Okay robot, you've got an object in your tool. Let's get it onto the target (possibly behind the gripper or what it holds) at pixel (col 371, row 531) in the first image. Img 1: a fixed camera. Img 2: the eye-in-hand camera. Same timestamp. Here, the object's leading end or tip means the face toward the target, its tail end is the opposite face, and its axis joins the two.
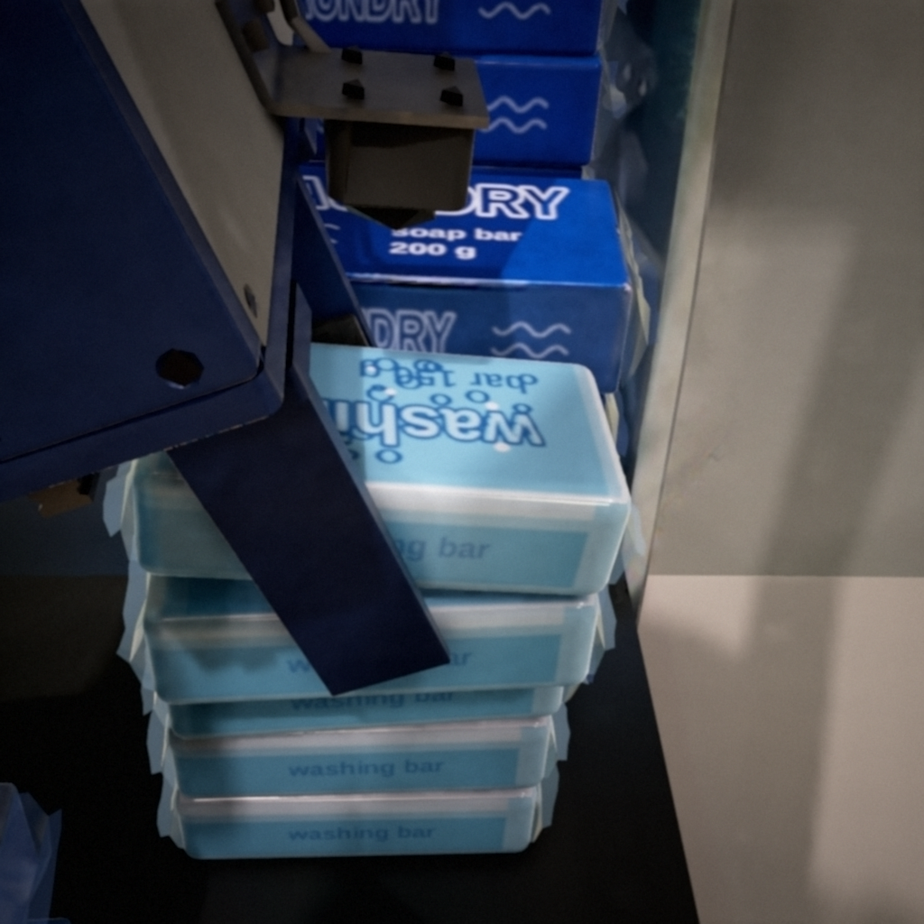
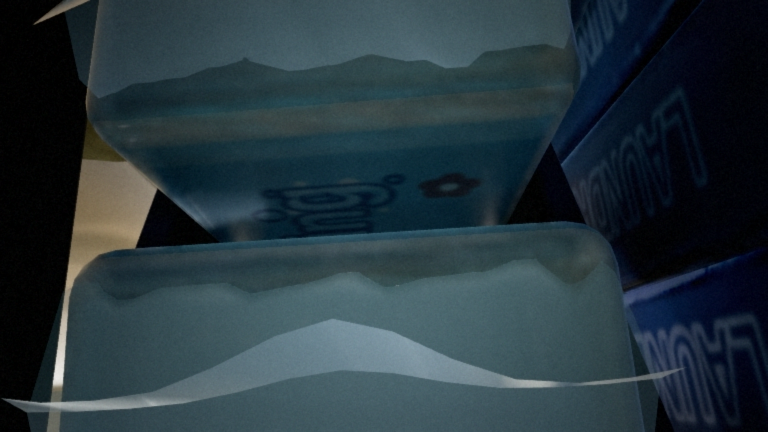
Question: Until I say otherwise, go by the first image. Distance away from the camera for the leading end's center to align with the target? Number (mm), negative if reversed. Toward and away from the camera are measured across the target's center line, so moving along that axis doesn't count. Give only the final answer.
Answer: 0.4

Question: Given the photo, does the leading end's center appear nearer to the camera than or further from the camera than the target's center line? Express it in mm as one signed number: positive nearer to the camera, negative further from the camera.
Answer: 0.4

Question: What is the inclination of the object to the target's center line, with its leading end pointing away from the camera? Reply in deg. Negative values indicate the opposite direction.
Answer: 0

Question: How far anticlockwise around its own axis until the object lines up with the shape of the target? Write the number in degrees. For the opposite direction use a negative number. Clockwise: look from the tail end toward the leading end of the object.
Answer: 1

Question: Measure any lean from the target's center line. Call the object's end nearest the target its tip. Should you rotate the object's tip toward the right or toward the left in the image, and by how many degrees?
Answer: Toward the right, 6°

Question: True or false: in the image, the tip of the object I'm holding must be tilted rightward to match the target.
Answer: True
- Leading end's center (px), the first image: [374, 512]
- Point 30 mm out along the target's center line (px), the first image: [371, 424]
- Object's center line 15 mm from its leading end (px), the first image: [382, 459]
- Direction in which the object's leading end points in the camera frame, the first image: [-0.15, 0.78, 0.61]
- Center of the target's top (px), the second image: [366, 249]
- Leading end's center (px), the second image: [366, 284]
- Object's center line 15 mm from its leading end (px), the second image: [371, 373]
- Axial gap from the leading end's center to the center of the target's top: 6.1 mm
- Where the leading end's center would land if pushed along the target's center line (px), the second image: [364, 251]
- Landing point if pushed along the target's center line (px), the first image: [374, 532]

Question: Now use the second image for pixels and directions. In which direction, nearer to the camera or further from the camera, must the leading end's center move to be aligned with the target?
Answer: Nearer
